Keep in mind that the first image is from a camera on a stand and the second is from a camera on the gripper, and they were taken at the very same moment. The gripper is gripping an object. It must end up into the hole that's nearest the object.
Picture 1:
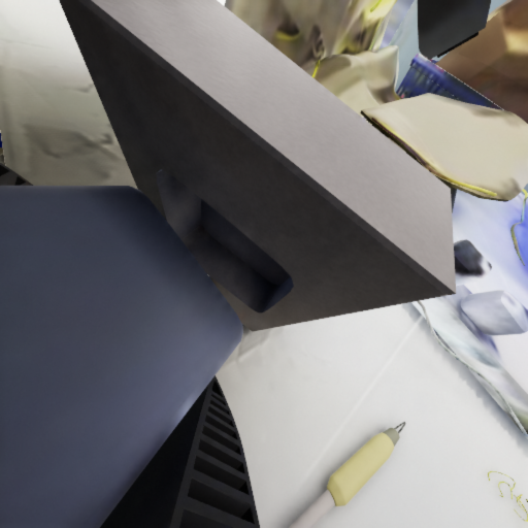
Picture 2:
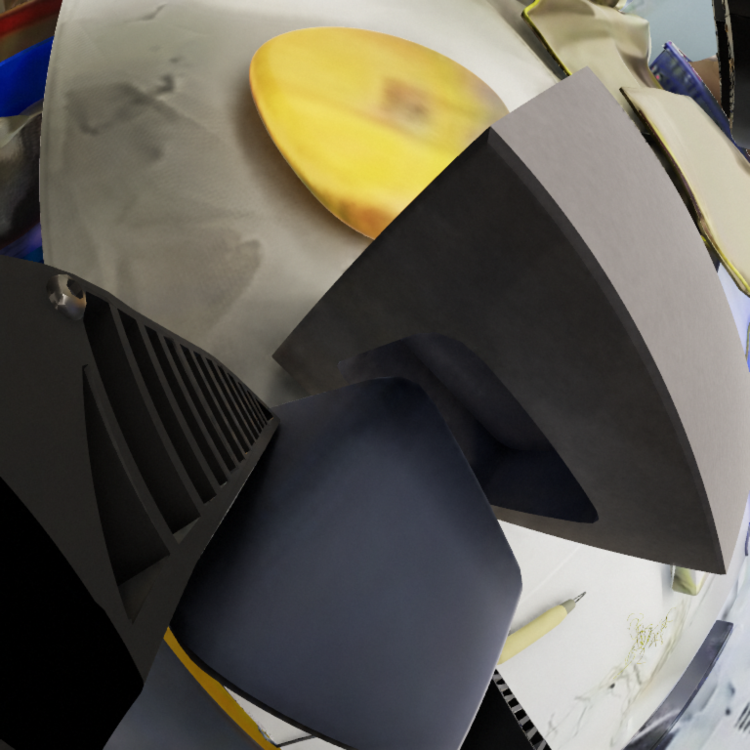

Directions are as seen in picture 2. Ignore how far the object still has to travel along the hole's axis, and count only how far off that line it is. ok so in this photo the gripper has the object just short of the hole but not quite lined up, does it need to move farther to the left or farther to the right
farther to the right
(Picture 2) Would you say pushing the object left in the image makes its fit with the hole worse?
Yes
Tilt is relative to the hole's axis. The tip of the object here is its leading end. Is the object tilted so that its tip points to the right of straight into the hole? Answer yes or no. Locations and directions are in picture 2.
no
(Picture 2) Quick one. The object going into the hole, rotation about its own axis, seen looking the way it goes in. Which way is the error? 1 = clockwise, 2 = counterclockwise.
1
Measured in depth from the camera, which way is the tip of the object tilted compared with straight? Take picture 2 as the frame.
Away from the camera
